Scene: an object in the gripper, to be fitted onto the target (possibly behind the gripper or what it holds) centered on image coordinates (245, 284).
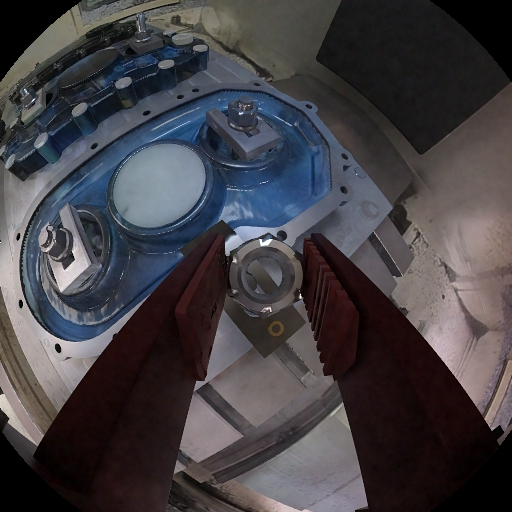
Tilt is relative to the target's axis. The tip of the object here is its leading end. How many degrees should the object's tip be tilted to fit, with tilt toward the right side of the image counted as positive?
-9.8°

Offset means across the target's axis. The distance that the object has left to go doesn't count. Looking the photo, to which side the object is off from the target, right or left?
Right

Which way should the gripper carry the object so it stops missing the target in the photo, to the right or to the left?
It should carry it to the left.

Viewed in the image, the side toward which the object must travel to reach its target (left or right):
Left

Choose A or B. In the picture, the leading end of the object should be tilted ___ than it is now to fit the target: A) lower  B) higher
A

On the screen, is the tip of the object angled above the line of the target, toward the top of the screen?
Yes
